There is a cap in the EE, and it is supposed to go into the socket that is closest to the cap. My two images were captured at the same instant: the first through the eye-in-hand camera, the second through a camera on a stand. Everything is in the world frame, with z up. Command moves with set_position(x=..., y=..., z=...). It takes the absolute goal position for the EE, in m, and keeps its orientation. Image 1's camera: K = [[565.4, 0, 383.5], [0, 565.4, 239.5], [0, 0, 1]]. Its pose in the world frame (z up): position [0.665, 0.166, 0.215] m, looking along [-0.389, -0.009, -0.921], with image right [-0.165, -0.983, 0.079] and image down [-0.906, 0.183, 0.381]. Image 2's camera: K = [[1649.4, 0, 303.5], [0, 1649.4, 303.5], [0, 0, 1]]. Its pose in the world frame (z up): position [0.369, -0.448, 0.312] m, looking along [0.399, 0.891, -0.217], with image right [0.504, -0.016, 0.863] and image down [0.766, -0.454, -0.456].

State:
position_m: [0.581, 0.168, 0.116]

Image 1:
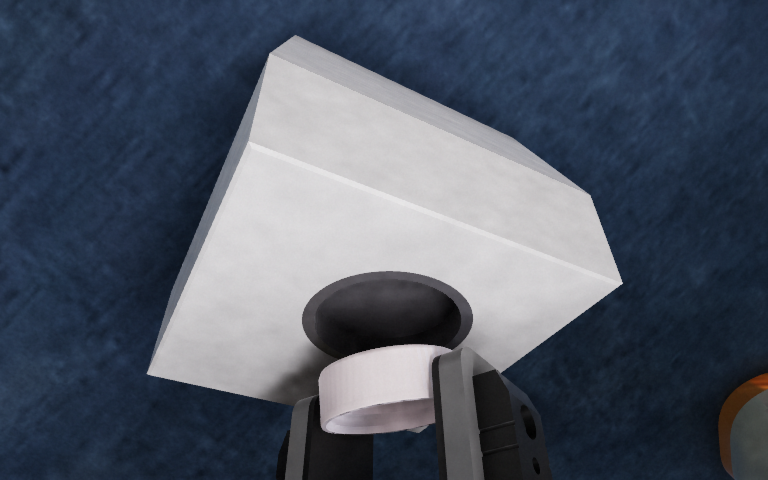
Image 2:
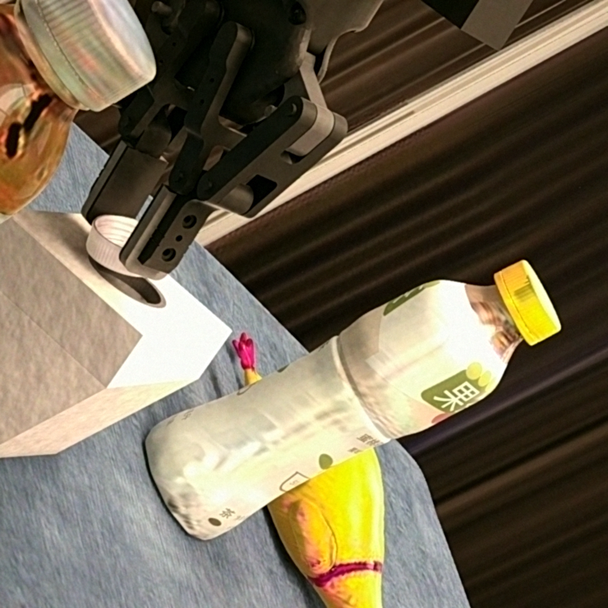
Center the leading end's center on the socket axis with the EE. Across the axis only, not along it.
set_position(x=0.587, y=0.167, z=0.119)
